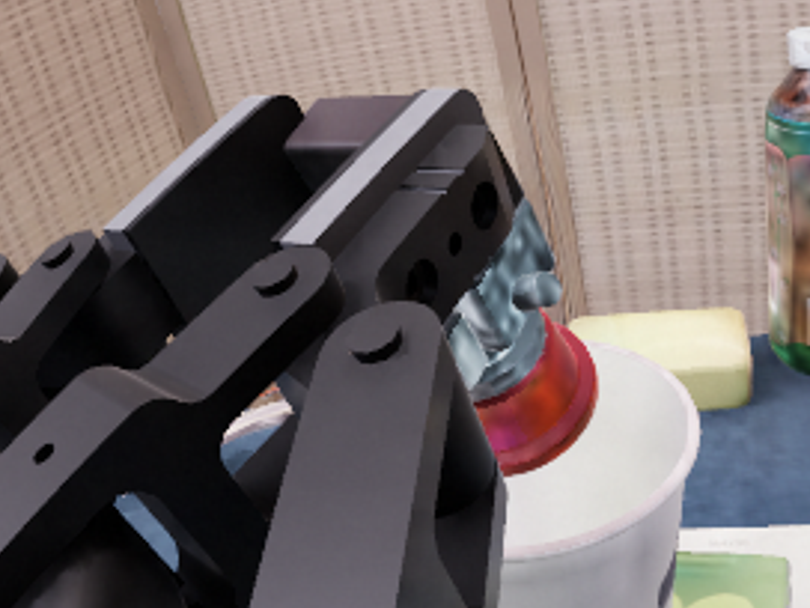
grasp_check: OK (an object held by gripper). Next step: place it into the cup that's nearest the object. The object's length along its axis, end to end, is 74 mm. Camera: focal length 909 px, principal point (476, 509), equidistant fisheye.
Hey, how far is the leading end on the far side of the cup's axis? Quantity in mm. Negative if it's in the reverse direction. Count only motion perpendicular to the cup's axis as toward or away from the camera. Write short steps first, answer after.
Leading end at (514, 404), cup at (524, 432)
Gap along the axis ≈ 7.0 mm
Pushed straight in, it lands at (520, 431)
Its miss has a component of 2.3 px away from the camera
Scale that way ≈ 2.79 px/mm
Offset = 2.3 / 2.79 = 0.8 mm
So: 0.8
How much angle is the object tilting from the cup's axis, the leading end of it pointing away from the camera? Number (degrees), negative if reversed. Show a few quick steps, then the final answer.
If it were straight, the object would be seen about 56° from end-on
It's seen about 39° from end-on
Its rear end leans 56 - 39 = 17° towards the camera, so its leading end points away from the camera
So: 17
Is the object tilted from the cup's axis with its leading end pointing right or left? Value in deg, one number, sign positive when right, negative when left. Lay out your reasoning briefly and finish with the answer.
Leading end at (514, 404)
50 mm back along its center line: (419, 239)
If it were straight, that would be at (465, 180)
The difference has a component of 55.4 px left
At about 5.8 px/mm, that's 55.4 / 5.8 = 9.6 mm
Its rear end leans asin(9.6 / 50) = 11° that way, so its leading end points right
So: 11
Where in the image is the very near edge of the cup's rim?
(547, 542)
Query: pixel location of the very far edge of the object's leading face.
(496, 342)
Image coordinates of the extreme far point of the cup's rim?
(506, 350)
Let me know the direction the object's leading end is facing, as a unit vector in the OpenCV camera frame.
[0.35, 0.46, 0.82]
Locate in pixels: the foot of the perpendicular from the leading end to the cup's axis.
(518, 405)
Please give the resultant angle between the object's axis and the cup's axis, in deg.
21
